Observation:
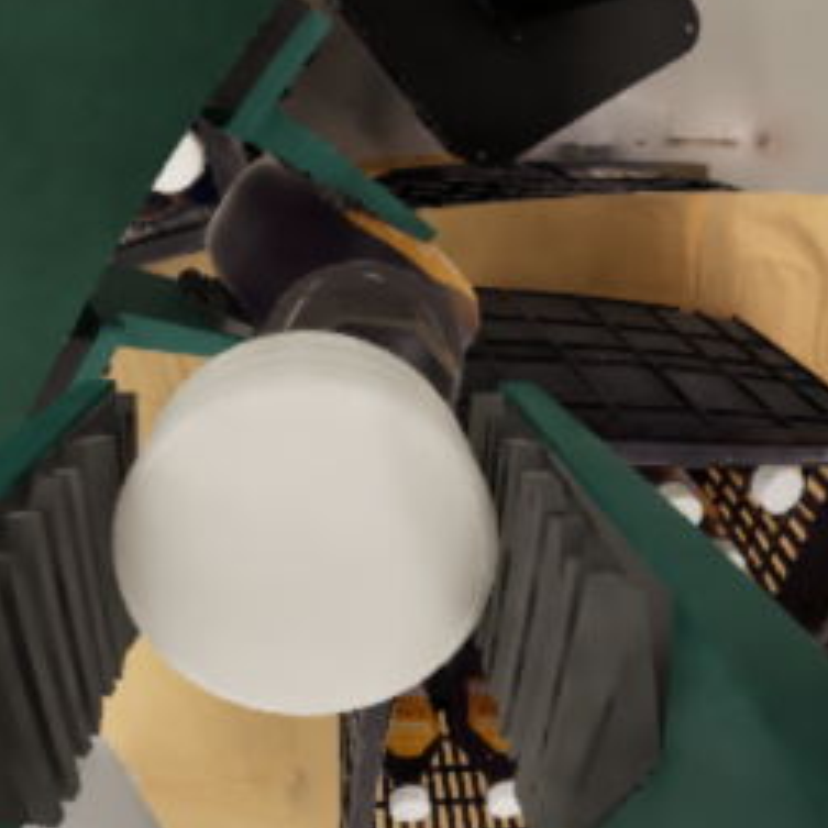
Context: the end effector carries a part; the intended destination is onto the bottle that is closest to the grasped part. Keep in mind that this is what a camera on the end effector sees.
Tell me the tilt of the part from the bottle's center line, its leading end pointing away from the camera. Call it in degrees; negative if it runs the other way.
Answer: 7

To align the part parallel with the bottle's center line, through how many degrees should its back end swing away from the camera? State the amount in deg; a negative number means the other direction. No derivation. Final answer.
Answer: 7

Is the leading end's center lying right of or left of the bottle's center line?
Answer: left

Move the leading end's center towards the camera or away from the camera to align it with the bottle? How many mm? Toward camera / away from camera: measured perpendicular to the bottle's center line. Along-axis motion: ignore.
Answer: away, 6.1 mm

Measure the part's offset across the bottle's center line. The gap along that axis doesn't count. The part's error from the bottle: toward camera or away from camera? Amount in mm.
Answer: Toward camera, 6.1 mm.
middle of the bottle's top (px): (369, 402)
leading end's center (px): (306, 488)
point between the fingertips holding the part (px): (305, 481)
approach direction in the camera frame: [0.01, -0.51, 0.86]
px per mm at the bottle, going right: 6.1
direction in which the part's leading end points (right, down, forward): [0.00, -0.40, 0.92]
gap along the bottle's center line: 36.1 mm
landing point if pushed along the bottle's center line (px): (310, 371)
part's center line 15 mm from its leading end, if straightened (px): (303, 569)
